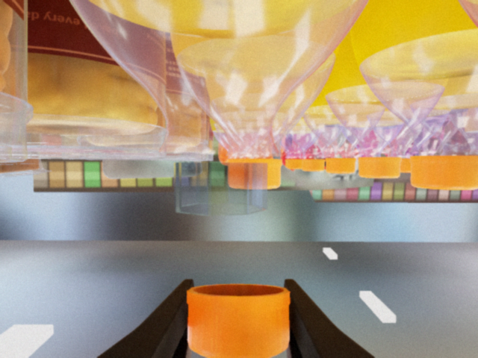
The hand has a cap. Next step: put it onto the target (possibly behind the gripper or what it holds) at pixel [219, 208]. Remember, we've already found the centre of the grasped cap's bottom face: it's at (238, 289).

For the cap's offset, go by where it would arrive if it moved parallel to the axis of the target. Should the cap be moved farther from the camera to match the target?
No

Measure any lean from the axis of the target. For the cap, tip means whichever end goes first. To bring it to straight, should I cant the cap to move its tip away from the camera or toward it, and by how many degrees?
Tip toward the camera, 15°

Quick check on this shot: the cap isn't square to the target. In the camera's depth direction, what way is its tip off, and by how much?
Away from the camera, 15°

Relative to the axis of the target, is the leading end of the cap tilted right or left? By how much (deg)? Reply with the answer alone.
0°
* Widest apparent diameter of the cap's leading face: 104 px
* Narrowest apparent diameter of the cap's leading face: 13 px
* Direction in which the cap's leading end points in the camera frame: [0.00, -0.98, 0.20]
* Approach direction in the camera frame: [0.01, -1.00, -0.05]
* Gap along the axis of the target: 26 mm
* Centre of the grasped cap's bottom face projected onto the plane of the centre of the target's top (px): (239, 204)
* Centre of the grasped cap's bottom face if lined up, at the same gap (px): (219, 301)
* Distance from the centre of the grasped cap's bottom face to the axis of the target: 10 mm
